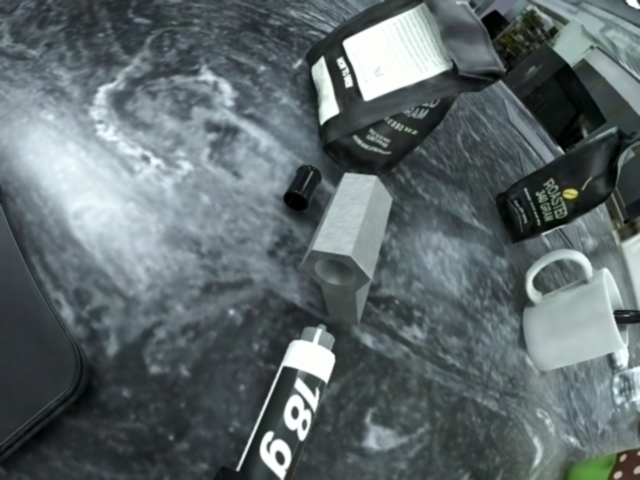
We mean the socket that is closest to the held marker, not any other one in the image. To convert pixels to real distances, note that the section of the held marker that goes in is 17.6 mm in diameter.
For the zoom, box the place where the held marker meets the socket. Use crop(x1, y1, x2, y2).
crop(170, 120, 530, 480)
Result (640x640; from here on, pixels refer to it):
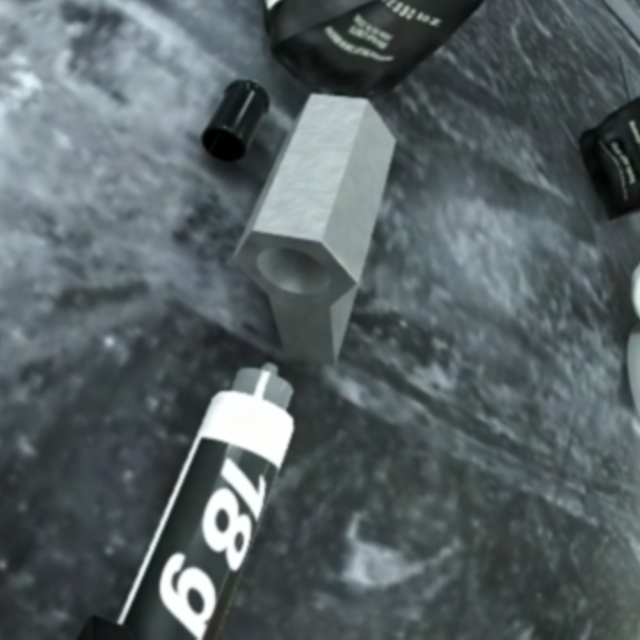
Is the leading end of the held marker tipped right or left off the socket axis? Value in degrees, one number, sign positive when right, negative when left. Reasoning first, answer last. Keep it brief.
Leading end at [271, 364]
50 mm back along its center line: [185, 587]
If it were straight, that would be at [187, 588]
The difference has a component of 2.6 px left
At about 5.43 px/mm, that's 2.6 / 5.43 = 0.5 mm
Its tail end leans asin(0.5 / 50) = 1° that way, so its leading end points right
=> 1
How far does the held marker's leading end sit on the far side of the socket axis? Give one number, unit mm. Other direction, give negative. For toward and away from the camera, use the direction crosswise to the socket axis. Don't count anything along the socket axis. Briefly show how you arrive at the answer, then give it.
Leading end at [271, 364], socket at [293, 271]
Gap along the axis ≈ 26.5 mm
Pushed straight in, it lands at [306, 266]
Its miss has a component of 9.6 px towards the camera
Scale that way ≈ 2.26 px/mm
Offset = 9.6 / 2.26 = 4.2 mm
=> -4.2
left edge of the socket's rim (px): [257, 259]
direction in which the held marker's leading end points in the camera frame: [0.32, -0.73, 0.60]
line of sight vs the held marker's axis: 67°
